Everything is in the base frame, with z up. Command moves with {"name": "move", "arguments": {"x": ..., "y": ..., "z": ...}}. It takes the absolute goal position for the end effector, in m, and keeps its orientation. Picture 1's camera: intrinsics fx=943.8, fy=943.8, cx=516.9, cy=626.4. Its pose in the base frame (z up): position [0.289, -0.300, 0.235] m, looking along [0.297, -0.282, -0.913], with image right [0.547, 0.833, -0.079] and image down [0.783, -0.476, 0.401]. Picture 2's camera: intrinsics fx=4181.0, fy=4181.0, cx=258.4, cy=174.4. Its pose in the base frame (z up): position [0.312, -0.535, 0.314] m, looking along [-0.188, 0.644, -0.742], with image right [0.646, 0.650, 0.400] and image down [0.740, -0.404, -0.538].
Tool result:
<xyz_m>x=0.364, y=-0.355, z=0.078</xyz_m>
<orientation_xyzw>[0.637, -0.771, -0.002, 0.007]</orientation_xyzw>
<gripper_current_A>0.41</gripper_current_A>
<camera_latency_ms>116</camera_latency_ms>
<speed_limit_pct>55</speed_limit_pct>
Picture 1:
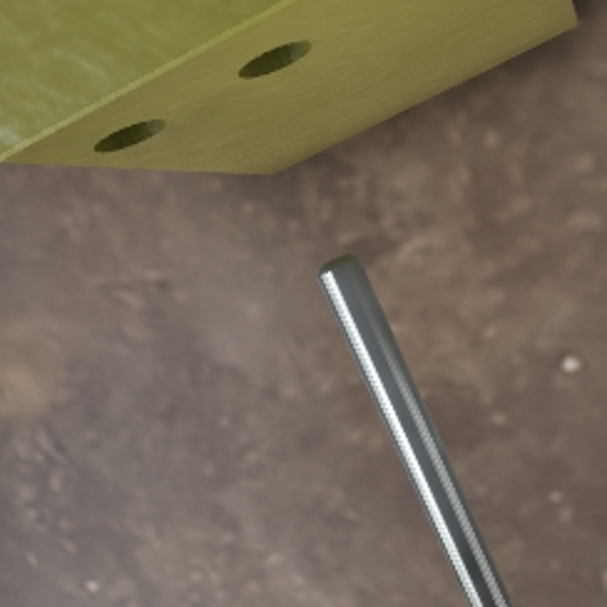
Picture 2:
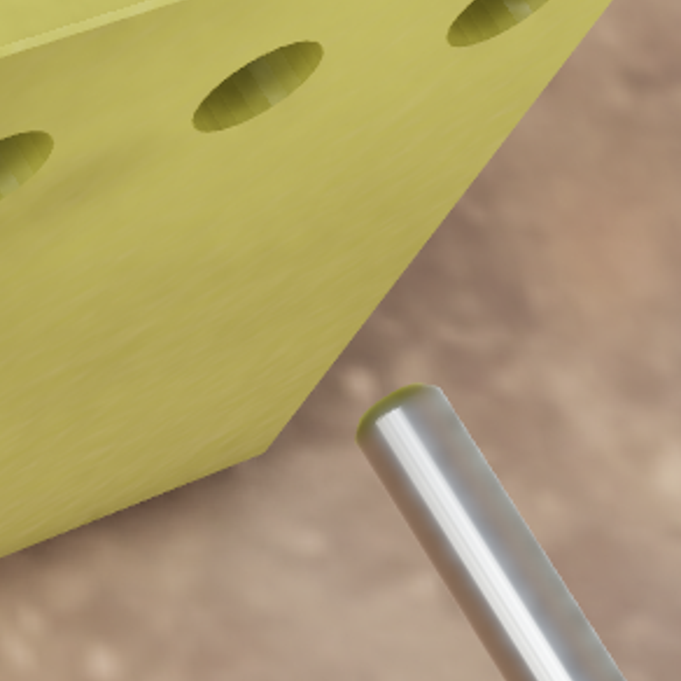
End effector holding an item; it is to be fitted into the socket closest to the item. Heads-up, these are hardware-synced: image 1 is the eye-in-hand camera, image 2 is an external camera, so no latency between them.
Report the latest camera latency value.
116 ms
